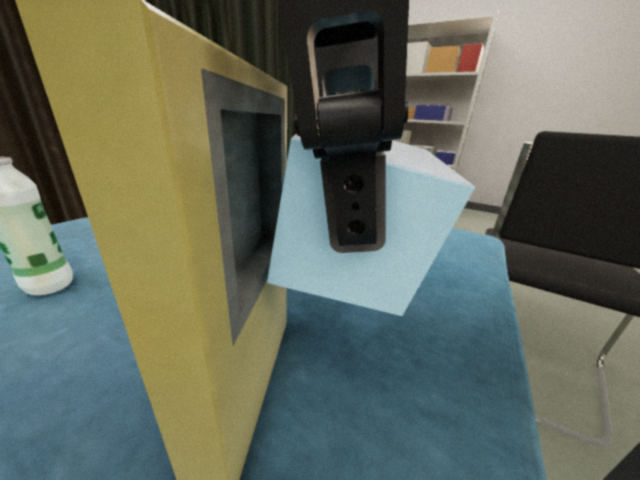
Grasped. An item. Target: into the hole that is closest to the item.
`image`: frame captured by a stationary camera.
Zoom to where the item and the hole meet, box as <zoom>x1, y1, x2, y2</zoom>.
<zoom>90, 10, 470, 390</zoom>
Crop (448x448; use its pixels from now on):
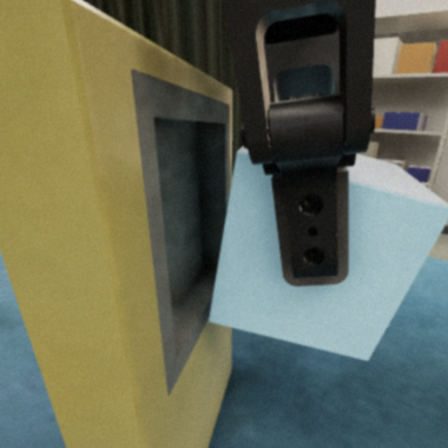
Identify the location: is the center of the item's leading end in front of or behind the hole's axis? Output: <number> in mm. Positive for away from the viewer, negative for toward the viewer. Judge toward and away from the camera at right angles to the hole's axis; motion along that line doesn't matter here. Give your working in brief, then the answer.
Leading end at [238, 216], hole at [204, 224]
Gap along the axis ≈ 10.1 mm
Pushed straight in, it lands at [216, 214]
Its miss has a component of 11.7 px away from the viewer
Scale that way ≈ 0.63 px/mm
Offset = 11.7 / 0.63 = 18.6 mm
So: 18.6
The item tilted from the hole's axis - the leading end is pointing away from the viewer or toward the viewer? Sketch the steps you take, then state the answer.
If it were straight, the item would be seen about 80° from end-on
It's seen about 84° from end-on
Its rear end leans 84 - 80 = 4° away from the viewer, so its leading end points toward the viewer
So: toward
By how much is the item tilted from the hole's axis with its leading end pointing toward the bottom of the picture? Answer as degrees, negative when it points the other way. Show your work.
Leading end at [238, 216]
50 mm back along its center line: [343, 243]
If it were straight, that would be at [348, 225]
The difference has a component of 18.7 px toward the bottom of the picture
At about 2.22 px/mm, that's 18.7 / 2.22 = 8.4 mm
Its rear end leans asin(8.4 / 50) = 10° that way, so its leading end points toward the top of the picture
So: -10
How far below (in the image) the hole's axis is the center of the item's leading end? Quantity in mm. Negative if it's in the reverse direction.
-4.4
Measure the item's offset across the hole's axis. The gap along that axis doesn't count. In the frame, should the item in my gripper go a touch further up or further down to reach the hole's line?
down
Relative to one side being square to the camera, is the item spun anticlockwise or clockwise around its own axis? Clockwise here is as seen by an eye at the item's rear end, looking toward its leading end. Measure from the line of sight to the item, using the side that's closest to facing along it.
anticlockwise
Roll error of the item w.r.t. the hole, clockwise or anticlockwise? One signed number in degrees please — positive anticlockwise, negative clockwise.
5
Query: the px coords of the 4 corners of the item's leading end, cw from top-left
[236, 150], [263, 128], [239, 249], [207, 322]
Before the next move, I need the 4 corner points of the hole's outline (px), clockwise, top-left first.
[153, 116], [225, 123], [226, 270], [176, 360]
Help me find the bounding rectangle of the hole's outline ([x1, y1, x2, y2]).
[153, 116, 226, 360]
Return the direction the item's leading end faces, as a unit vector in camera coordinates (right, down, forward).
[-0.97, -0.25, -0.03]
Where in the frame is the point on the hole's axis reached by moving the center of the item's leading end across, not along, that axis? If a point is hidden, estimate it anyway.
[229, 226]
